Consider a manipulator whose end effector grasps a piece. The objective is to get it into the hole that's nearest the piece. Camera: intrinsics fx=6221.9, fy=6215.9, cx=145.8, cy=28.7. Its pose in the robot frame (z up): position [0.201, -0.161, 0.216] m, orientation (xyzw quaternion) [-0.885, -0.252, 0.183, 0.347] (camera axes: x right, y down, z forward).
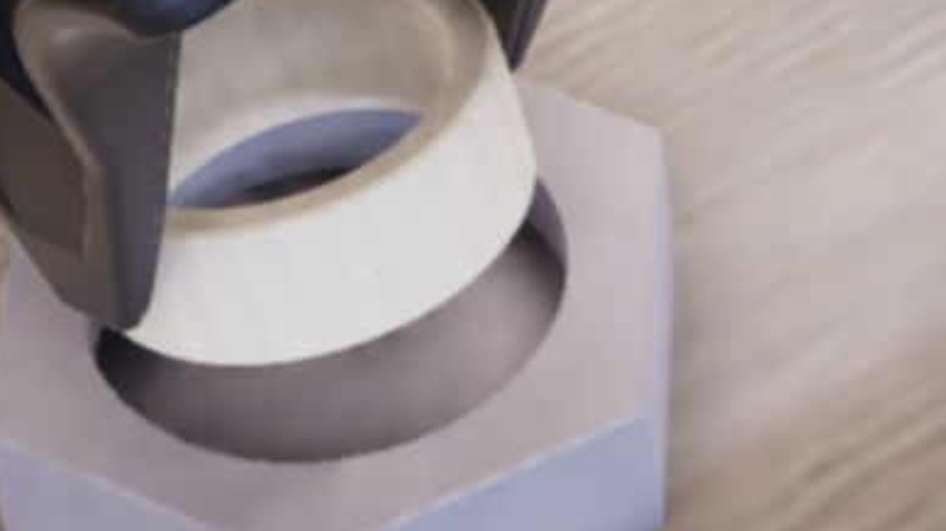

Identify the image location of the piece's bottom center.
(312, 218)

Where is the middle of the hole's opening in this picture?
(323, 276)

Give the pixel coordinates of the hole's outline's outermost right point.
(565, 231)

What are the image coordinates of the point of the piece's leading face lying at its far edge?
(293, 91)

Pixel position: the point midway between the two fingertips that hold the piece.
(304, 178)

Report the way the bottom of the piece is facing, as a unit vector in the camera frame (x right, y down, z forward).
[0.28, 0.80, 0.54]

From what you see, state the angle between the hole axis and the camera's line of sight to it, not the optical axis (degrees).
44

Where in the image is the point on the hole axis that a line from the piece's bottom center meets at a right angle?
(312, 219)

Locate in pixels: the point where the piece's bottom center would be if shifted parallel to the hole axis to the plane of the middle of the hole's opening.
(323, 276)

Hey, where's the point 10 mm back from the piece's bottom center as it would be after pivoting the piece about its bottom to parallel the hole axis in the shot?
(298, 143)

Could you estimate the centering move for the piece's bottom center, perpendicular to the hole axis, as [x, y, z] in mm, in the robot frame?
[0.0, 0.0, 0.0]

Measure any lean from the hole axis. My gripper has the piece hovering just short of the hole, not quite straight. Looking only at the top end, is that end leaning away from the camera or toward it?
Away from the camera.

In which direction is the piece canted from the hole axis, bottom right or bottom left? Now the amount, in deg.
6 deg right

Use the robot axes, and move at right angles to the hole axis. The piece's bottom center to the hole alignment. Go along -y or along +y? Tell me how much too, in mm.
0.0 mm

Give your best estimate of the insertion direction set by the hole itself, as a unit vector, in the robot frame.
[0.00, 0.00, -1.00]

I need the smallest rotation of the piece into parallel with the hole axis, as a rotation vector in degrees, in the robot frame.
[4, 12, 0]

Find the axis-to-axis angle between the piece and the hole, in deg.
13
